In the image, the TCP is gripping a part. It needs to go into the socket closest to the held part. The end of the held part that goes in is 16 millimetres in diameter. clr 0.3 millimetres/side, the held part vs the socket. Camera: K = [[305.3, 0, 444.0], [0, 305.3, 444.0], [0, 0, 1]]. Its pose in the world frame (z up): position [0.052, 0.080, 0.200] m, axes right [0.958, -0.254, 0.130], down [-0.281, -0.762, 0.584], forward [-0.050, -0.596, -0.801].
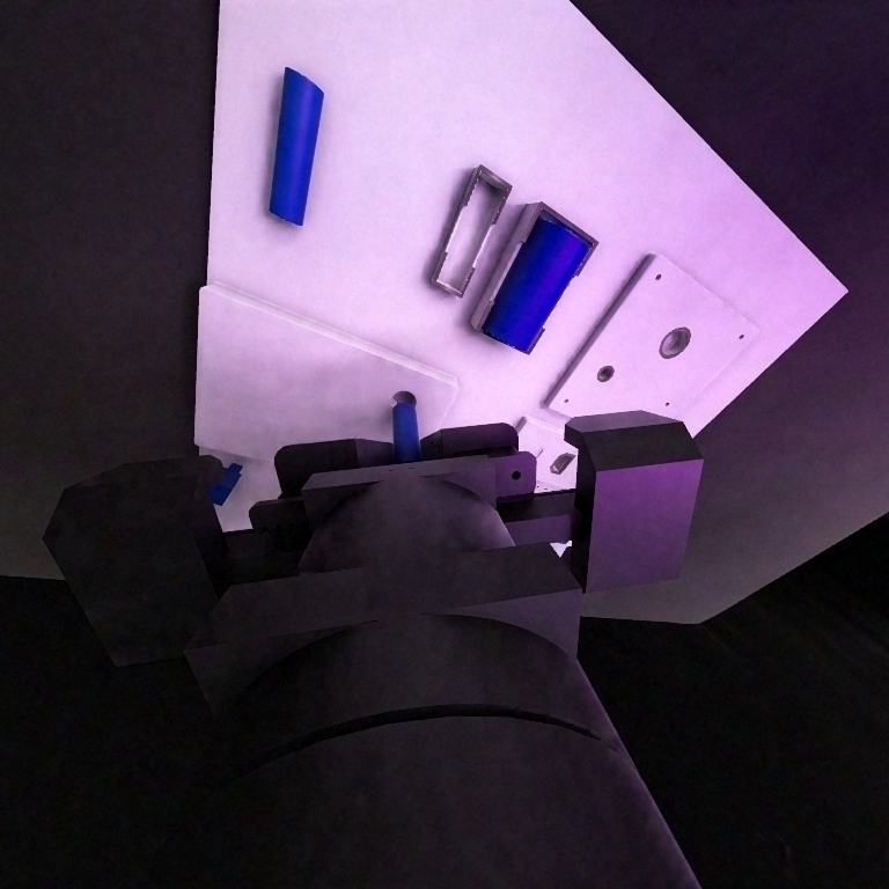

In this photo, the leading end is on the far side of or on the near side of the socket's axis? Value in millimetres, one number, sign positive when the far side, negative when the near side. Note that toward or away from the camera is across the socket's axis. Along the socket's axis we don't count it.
3

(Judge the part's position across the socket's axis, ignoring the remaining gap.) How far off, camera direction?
3 mm too far from the camera.

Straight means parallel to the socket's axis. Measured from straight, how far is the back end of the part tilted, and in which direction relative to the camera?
12.0°, away from the camera

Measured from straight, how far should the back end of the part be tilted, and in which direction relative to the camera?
12.0°, toward the camera

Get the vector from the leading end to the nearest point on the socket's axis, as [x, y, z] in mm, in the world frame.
[0.8, 2.4, 0.0]

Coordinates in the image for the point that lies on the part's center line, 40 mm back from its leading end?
(407, 457)

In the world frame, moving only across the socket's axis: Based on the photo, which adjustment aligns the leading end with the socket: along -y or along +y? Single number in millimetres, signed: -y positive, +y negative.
-2

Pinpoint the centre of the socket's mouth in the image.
(403, 402)

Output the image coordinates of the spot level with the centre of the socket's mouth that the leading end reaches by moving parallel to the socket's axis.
(403, 405)

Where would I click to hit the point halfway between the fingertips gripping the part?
(409, 448)

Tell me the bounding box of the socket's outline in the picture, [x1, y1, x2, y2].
[391, 391, 416, 413]

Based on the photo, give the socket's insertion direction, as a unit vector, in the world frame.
[0.00, 0.00, -1.00]

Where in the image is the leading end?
(404, 411)

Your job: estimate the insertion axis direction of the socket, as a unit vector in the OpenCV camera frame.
[-0.13, -0.58, 0.80]

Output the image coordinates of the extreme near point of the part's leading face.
(403, 402)

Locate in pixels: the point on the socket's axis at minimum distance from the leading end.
(404, 408)
